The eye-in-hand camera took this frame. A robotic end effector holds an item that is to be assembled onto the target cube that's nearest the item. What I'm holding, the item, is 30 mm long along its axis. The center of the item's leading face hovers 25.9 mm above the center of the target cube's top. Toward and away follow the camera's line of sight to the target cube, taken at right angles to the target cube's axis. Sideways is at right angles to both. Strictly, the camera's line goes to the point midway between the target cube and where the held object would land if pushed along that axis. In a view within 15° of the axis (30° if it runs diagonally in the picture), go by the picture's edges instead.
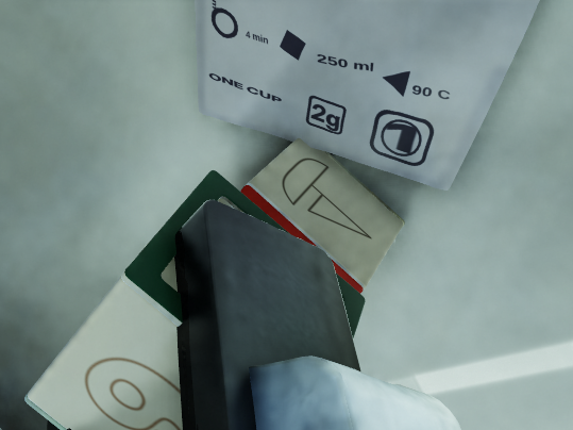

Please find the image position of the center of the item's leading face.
[232, 292]
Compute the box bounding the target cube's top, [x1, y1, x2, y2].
[171, 182, 365, 367]
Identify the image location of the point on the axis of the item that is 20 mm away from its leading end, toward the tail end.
[186, 368]
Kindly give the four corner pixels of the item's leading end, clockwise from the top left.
[212, 167], [367, 298], [249, 395], [116, 287]
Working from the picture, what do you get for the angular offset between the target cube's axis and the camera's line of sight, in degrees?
37.6
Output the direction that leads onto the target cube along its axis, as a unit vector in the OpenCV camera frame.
[0.46, -0.50, 0.74]
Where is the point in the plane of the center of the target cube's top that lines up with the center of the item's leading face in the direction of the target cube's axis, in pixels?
[291, 224]
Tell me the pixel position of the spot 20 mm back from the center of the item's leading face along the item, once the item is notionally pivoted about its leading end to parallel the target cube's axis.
[172, 363]
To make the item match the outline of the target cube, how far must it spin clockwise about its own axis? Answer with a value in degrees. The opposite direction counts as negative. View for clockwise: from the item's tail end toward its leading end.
-1.5
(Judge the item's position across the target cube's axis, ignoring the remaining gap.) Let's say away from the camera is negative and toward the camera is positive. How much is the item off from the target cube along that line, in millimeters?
+14.6 mm
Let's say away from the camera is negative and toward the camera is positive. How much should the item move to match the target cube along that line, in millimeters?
-14.6 mm
